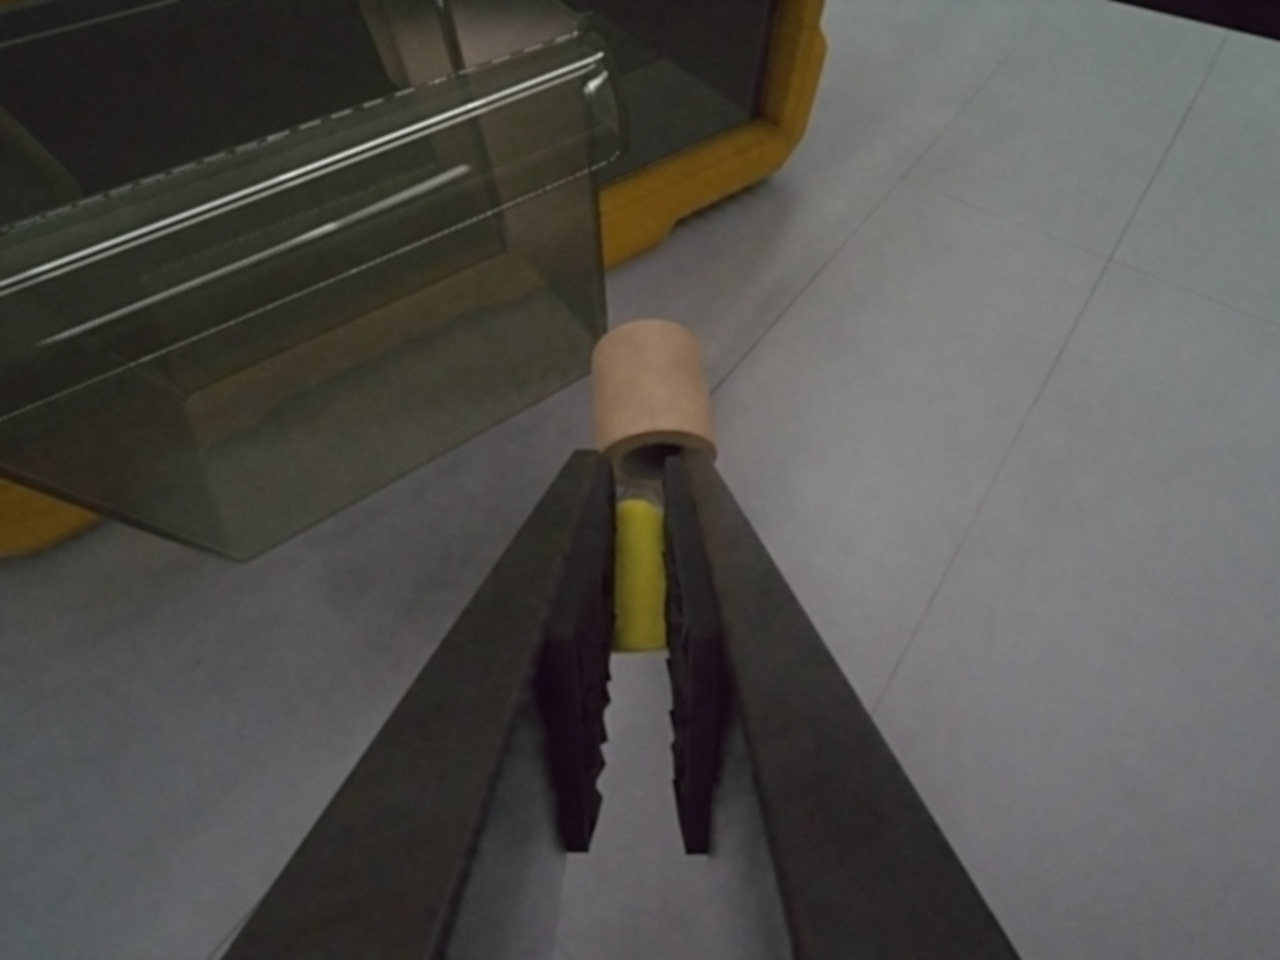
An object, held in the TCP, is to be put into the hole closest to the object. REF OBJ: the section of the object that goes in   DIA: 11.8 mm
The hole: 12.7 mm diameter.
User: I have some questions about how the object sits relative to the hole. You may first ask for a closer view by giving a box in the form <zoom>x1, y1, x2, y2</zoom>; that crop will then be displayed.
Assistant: <zoom>480, 350, 820, 690</zoom>
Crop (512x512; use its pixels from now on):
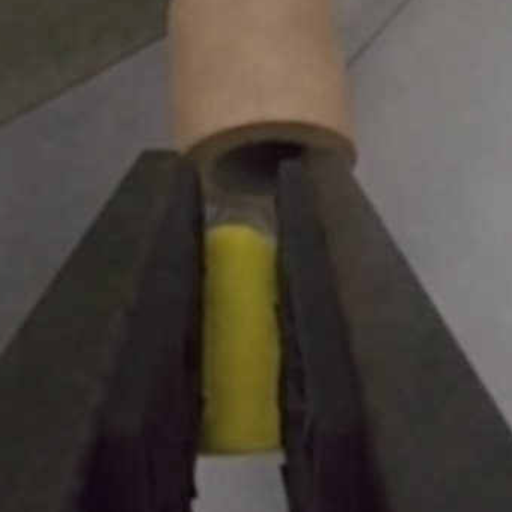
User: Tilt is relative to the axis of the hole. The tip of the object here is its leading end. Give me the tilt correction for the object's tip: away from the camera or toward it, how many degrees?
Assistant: Away from the camera, 6.7°
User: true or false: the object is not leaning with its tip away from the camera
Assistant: true
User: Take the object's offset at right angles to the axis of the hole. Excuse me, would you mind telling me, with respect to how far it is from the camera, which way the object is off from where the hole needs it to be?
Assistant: Too far from the camera
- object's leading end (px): [229, 227]
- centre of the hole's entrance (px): [266, 169]
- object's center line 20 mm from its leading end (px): [243, 411]
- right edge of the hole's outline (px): [321, 165]
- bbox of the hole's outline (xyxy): [212, 140, 321, 195]
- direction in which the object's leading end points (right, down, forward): [-0.08, -0.93, 0.35]
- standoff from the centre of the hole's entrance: 6.5 mm
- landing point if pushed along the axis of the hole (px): [225, 177]
